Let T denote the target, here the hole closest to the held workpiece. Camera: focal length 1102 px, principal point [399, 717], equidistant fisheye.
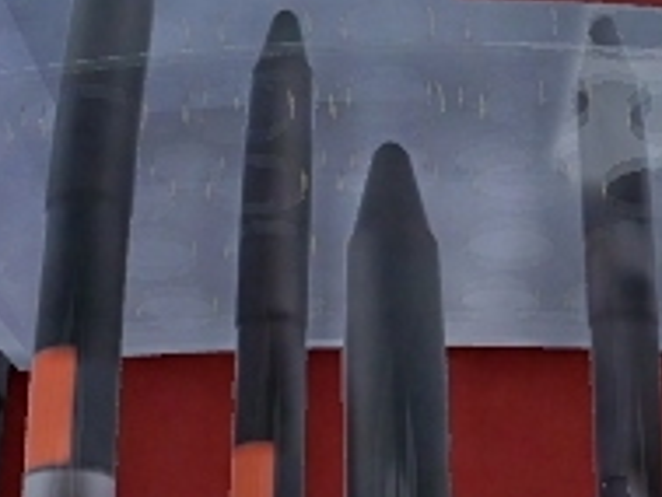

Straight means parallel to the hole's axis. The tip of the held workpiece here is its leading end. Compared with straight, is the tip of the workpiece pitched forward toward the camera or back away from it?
The tip is pitched forward toward the camera.
